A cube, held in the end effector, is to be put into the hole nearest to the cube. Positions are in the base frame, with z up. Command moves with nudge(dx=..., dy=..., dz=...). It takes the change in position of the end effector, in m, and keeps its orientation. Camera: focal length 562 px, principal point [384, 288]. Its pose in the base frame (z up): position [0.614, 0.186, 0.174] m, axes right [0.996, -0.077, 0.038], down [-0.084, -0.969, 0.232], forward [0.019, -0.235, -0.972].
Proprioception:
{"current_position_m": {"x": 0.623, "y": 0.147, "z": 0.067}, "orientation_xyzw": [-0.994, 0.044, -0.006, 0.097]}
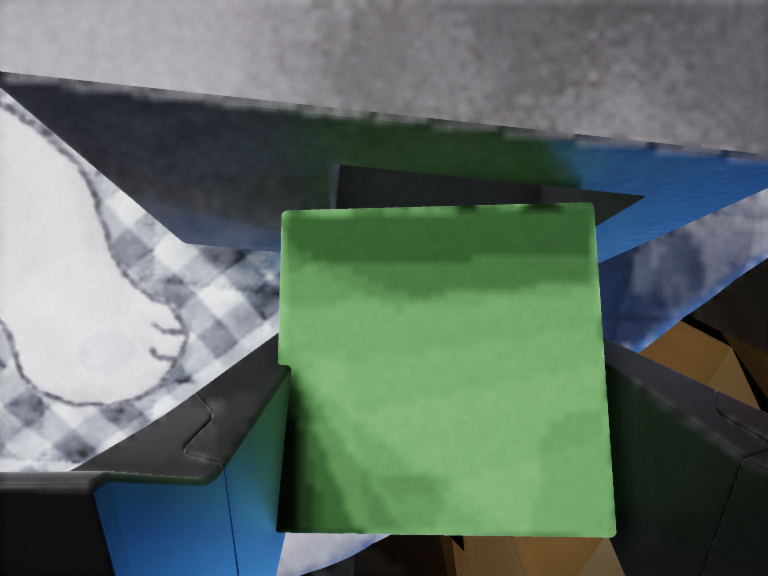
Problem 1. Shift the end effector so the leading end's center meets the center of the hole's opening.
nudge(dx=0.005, dy=0.003, dz=-0.001)
